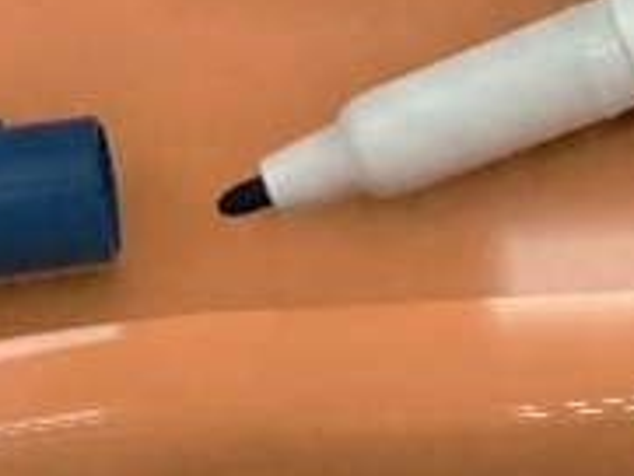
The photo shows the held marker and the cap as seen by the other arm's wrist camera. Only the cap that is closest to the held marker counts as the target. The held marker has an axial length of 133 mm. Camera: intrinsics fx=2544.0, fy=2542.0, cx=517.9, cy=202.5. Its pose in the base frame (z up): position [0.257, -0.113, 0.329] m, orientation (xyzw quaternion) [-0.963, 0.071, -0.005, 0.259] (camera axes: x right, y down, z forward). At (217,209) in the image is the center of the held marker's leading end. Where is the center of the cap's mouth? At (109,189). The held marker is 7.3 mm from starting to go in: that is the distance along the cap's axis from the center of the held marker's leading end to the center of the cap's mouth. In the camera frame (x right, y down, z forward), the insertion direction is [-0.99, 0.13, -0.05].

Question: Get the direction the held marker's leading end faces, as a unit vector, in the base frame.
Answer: [-0.96, -0.14, -0.23]
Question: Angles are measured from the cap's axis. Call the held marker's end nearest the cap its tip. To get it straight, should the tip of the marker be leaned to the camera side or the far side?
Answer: Lean it 7° to the camera side.
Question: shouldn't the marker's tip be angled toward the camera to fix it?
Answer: yes
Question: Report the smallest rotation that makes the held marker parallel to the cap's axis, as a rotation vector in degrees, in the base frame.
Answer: [0, 13, -8]
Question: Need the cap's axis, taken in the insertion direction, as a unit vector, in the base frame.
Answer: [-1.00, 0.00, 0.01]
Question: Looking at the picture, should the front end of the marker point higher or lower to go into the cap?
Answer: higher
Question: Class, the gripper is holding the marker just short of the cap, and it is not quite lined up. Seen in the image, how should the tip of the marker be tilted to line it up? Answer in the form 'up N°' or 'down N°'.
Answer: up 14°
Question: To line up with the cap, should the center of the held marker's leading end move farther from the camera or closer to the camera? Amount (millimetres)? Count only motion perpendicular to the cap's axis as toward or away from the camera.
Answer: Unclear from this view: somewhere between 8.0 mm closer and 2.0 mm farther. I'd look again from closer, or from another side.
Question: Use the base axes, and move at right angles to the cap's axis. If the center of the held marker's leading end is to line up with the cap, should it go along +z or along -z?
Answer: +z
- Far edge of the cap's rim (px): (116,189)
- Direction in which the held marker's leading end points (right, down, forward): [-0.93, 0.36, 0.08]
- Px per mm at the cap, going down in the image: 13.8
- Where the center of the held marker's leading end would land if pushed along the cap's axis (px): (119,222)
